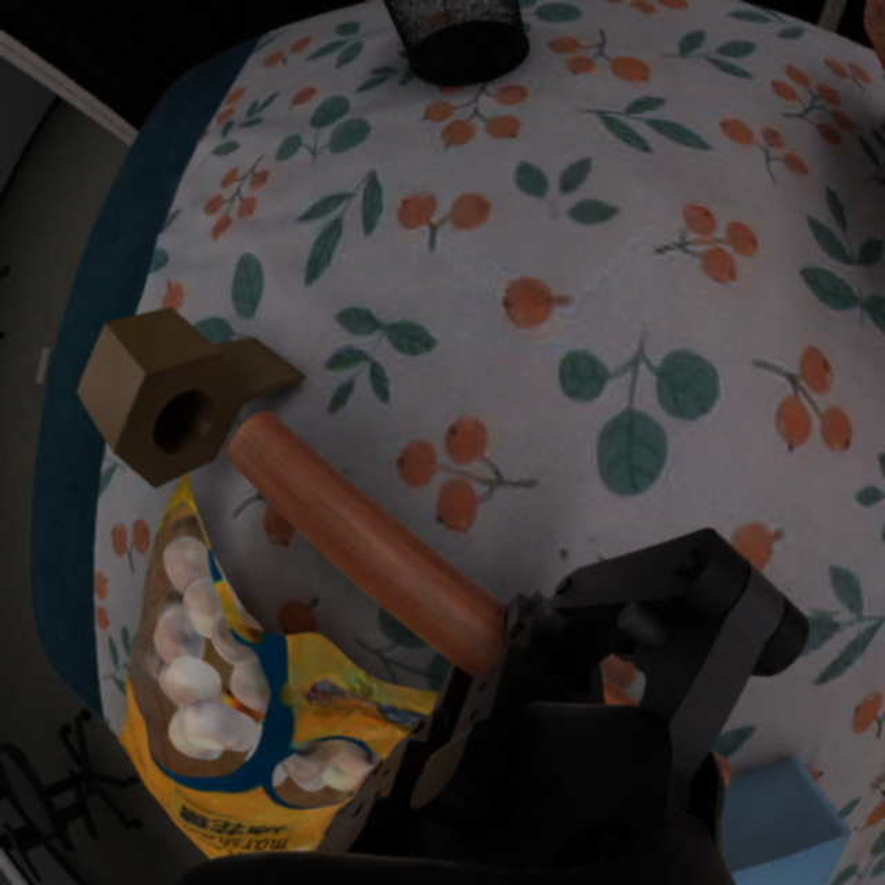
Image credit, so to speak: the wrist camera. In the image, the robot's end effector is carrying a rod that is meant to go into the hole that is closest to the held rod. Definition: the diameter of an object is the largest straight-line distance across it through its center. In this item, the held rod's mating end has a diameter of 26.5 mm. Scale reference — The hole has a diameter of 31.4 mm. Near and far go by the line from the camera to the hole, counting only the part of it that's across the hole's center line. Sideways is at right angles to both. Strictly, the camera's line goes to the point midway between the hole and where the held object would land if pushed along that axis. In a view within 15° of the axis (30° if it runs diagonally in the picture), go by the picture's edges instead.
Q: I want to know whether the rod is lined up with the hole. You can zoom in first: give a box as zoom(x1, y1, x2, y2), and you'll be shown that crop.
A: zoom(70, 370, 480, 780)
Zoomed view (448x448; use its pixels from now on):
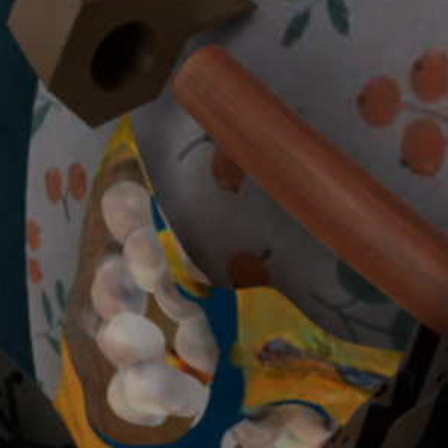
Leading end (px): (199, 72)
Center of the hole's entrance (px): (125, 57)
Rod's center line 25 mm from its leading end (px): (246, 117)
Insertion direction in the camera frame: [-0.79, -0.55, 0.27]
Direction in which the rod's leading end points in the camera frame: [-0.78, -0.61, 0.15]
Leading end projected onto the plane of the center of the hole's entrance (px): (154, 30)
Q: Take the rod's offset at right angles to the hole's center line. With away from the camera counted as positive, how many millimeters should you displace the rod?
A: -1.6 mm
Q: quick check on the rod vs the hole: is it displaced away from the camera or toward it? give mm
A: away from the camera, 1.6 mm
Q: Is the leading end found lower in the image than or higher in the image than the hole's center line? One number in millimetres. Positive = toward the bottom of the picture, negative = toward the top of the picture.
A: -15.8
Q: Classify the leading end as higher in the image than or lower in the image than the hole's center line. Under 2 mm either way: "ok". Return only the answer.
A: Higher
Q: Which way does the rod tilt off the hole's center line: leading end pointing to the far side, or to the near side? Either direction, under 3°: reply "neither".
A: Near side
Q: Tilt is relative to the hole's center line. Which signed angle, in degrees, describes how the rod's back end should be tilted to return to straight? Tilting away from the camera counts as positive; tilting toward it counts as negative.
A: -7°
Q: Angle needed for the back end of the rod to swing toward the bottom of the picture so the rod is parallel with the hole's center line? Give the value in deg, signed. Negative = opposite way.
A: -1
